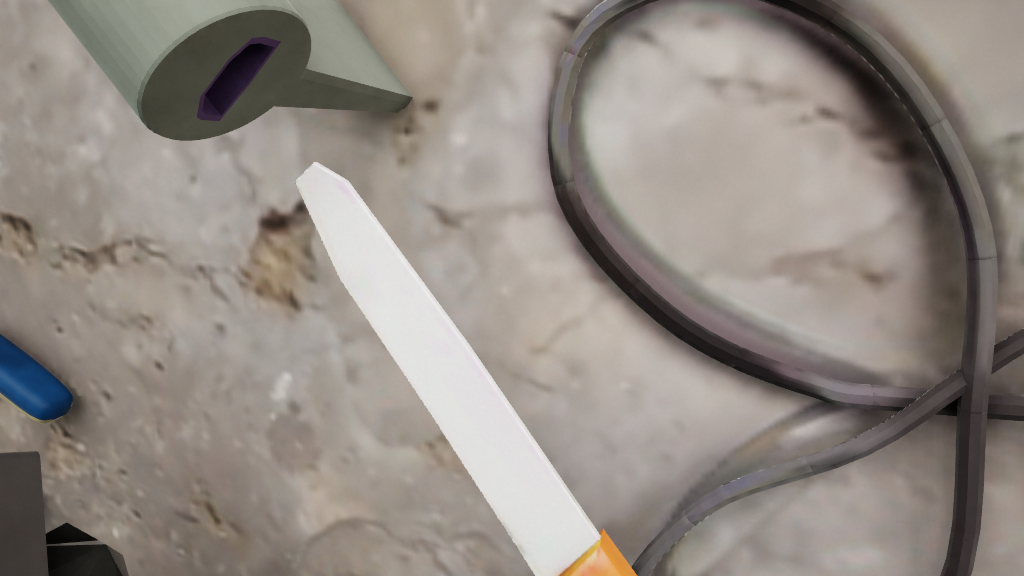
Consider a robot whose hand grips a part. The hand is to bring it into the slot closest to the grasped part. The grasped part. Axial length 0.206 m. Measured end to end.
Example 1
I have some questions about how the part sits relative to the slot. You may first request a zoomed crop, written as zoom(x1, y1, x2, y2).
zoom(80, 0, 500, 420)
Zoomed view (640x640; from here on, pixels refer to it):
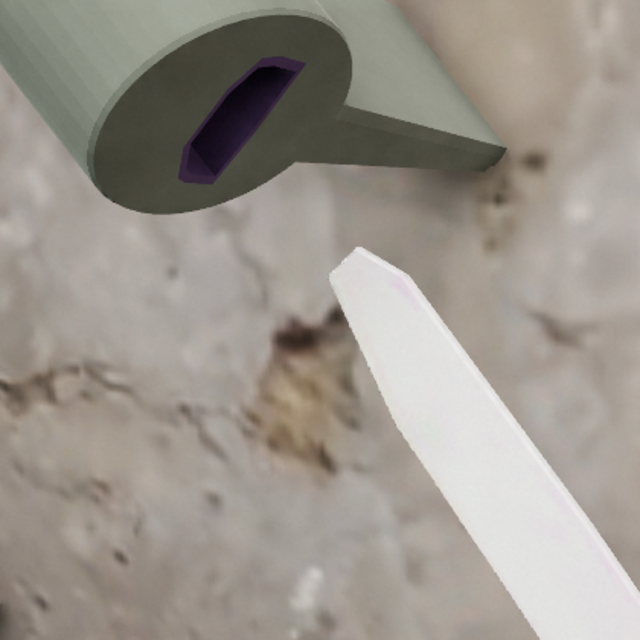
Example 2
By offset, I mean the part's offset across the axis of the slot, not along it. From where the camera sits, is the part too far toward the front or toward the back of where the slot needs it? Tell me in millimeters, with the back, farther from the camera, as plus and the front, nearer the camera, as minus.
+12 mm
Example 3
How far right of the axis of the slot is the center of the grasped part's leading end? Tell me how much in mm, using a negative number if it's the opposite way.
0
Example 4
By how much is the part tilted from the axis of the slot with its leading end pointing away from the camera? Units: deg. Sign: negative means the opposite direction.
-1.3
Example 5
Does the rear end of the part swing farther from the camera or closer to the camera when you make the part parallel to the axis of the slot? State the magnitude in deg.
Closer, 1.3 degrees
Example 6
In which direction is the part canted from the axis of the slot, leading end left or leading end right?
Right
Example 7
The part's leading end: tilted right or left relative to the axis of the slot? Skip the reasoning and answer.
Right
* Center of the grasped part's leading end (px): (344, 260)
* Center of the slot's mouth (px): (233, 122)
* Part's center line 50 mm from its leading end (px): (545, 554)
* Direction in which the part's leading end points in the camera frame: [-0.56, -0.83, -0.01]
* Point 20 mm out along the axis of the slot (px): (330, 246)
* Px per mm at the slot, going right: 8.0
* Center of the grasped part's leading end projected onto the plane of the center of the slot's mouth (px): (265, 159)
